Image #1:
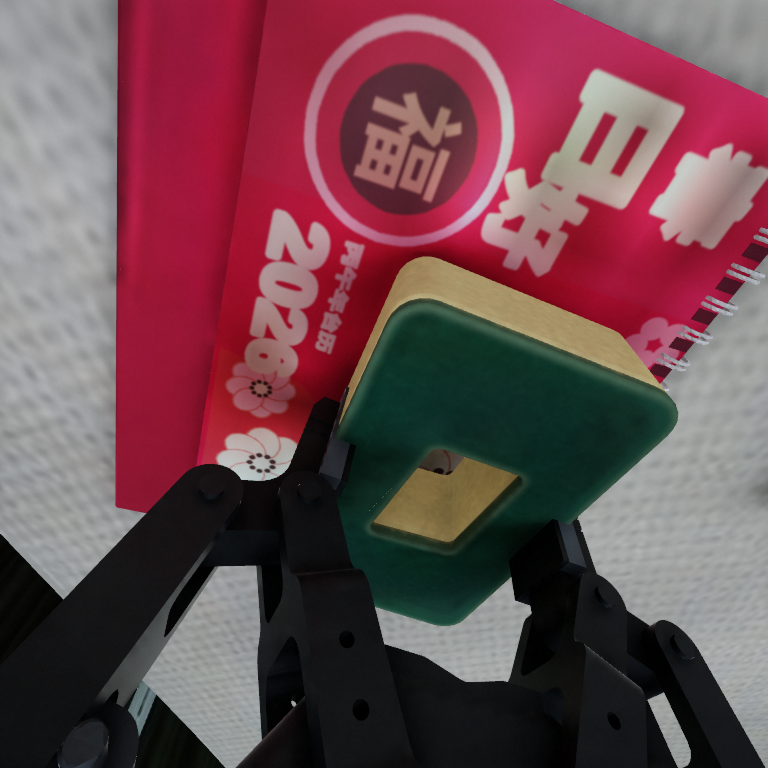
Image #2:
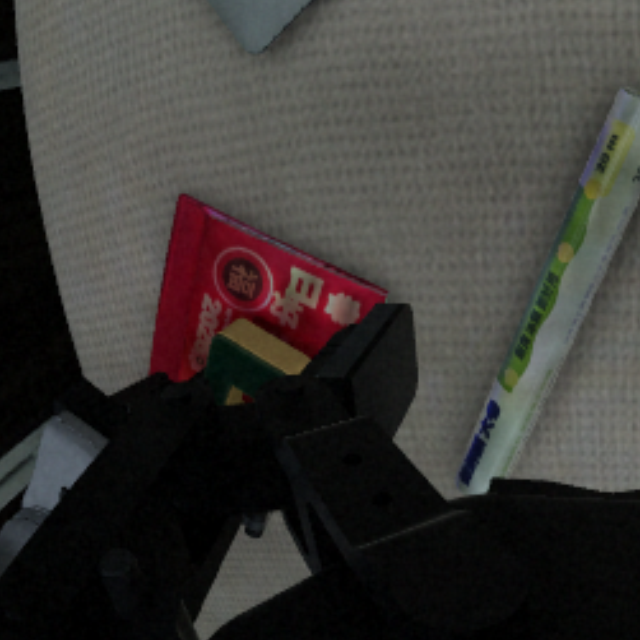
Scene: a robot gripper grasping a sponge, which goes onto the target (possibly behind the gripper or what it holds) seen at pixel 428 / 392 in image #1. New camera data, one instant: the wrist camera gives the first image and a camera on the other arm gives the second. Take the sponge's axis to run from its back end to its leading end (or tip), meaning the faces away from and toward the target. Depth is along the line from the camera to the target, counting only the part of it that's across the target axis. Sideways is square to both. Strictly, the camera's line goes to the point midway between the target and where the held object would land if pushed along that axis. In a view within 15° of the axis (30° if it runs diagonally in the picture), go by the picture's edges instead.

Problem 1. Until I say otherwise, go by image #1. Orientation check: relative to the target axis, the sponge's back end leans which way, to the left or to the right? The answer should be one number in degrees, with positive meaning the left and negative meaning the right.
+5.6

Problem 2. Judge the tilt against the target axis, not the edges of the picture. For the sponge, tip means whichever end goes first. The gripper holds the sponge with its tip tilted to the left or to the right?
The tip is tilted to the right.

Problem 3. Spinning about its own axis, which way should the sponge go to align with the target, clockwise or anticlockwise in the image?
It should go anticlockwise.

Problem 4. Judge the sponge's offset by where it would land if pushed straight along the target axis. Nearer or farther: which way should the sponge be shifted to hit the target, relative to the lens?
Nearer

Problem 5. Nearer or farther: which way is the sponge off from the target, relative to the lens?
Farther
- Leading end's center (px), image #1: (435, 434)
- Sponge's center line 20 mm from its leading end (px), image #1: (435, 478)
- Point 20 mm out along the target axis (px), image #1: (433, 428)
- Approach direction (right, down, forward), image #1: [0.00, -0.55, 0.84]
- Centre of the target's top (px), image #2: (262, 373)
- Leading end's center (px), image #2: (260, 392)
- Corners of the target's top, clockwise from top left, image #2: (205, 211), (387, 297), (323, 509), (171, 431)
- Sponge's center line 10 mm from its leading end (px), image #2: (253, 399)
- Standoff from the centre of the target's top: 11 mm
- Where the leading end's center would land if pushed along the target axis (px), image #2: (266, 385)
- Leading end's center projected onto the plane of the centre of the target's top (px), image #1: (432, 414)
